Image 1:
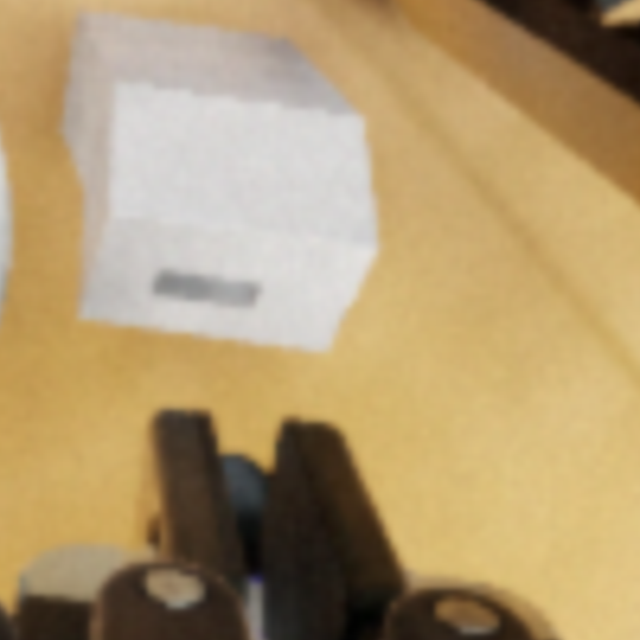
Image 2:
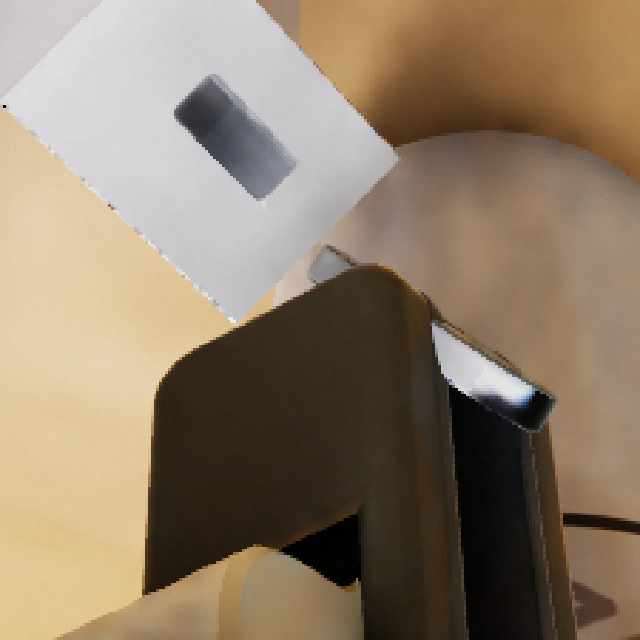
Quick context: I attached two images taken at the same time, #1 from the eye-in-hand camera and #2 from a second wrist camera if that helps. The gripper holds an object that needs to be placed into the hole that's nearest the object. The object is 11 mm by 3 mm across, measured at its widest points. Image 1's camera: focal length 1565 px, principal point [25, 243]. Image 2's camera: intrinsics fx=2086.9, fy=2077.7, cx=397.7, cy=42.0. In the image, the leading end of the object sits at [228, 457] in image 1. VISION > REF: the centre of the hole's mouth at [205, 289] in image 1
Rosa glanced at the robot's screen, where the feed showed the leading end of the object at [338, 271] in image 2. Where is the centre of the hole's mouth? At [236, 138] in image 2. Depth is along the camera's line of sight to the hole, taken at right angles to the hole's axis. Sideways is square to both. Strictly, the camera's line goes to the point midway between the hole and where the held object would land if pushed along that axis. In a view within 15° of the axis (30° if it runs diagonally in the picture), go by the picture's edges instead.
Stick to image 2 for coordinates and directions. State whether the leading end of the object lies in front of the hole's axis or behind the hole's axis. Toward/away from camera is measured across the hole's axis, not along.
in front
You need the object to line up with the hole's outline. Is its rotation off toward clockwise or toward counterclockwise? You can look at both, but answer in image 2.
It's off toward counterclockwise.
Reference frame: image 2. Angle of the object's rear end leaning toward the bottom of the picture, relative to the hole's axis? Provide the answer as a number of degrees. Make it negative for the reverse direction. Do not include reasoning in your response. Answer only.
-5
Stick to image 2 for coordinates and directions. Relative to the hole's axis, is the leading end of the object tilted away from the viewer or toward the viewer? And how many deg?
toward, 3°
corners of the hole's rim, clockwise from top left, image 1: [158, 269], [262, 283], [251, 309], [149, 295]
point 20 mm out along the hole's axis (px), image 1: [209, 422]
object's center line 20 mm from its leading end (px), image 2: [489, 379]
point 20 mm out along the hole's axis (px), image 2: [336, 229]
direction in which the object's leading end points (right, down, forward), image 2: [-0.55, -0.29, 0.79]
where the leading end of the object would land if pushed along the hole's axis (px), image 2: [207, 146]
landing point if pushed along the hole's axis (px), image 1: [222, 279]
